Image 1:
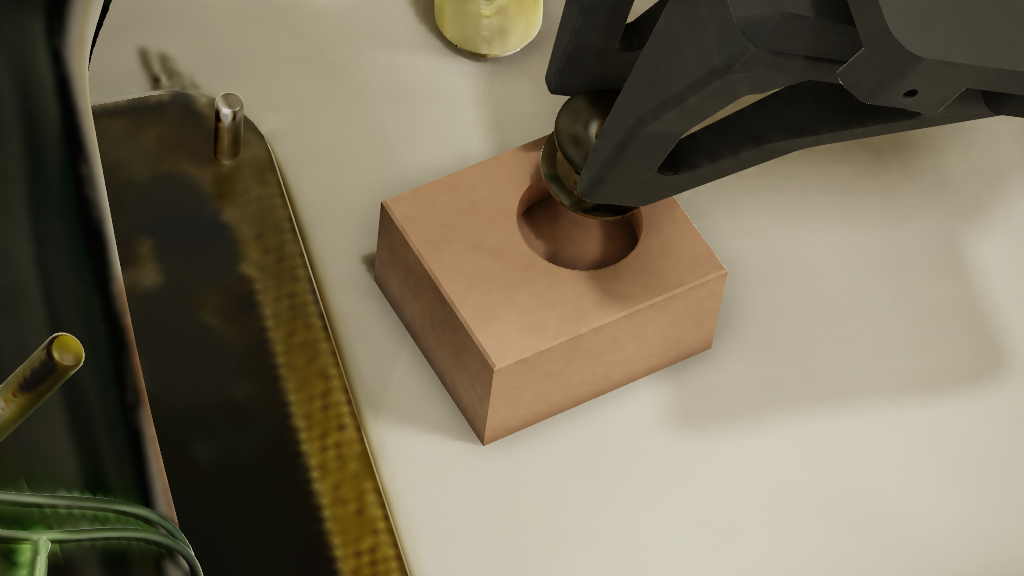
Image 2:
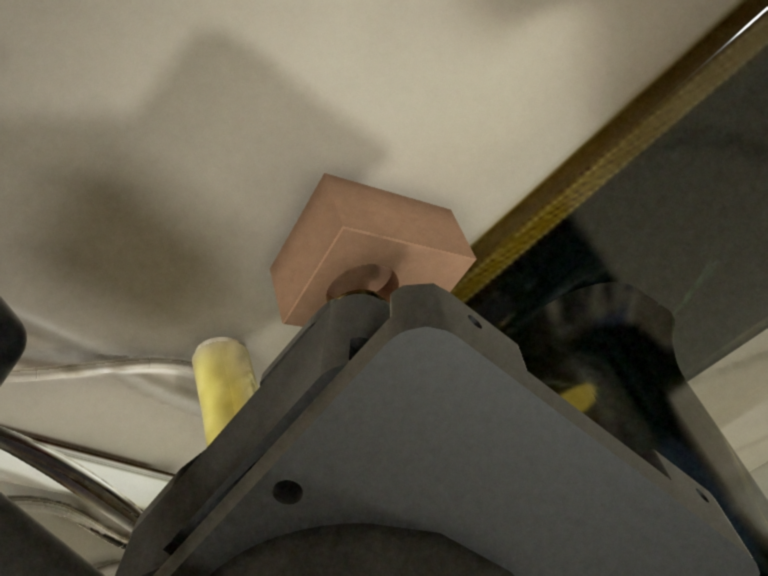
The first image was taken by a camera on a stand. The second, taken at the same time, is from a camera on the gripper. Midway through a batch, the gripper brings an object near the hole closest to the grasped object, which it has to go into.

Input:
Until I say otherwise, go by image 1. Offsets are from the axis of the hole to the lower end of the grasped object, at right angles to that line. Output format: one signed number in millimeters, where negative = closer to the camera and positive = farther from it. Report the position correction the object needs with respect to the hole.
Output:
-4.2

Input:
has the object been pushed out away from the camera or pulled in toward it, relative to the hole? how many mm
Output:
pushed out away from the camera, 4.2 mm

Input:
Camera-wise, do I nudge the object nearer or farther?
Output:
nearer

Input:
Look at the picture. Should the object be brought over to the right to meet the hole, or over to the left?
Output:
left

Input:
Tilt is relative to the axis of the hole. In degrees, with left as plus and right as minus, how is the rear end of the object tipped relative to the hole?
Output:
-9°

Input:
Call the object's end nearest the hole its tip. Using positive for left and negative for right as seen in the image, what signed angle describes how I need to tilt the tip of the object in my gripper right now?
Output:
-9°

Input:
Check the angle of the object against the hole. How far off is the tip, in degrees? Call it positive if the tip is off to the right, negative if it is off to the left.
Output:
-9°

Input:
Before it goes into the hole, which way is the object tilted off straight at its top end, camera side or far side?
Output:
Camera side
